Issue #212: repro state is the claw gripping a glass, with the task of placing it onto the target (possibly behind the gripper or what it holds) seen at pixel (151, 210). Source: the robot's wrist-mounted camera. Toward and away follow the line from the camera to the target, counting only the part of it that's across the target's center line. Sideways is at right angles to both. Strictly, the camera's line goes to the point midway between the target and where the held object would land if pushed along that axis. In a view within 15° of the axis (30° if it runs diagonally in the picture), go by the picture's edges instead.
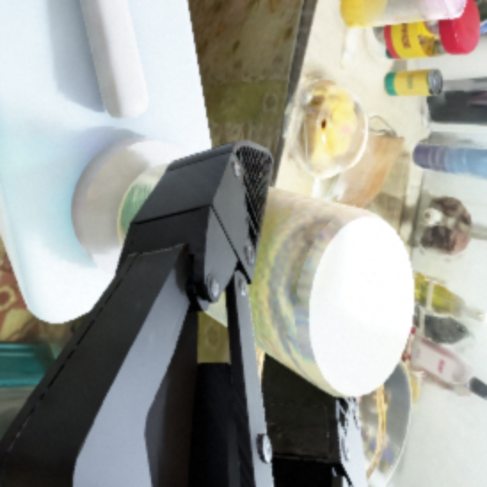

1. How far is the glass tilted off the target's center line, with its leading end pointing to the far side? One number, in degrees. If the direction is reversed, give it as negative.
5

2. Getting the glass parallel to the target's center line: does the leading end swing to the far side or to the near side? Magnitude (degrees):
near side, 5 degrees

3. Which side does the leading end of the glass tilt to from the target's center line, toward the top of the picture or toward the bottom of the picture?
down

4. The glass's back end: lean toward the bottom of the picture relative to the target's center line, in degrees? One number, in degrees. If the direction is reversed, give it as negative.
-2

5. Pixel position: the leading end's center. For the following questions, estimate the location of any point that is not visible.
[168, 218]

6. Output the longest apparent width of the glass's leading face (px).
113 px

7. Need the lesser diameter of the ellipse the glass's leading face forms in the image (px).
93 px

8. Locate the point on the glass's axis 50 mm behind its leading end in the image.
[215, 238]

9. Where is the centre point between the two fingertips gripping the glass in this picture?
[278, 225]

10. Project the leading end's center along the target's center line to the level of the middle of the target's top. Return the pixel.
[149, 207]

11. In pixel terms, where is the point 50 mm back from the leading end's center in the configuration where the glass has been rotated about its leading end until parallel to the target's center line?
[219, 245]
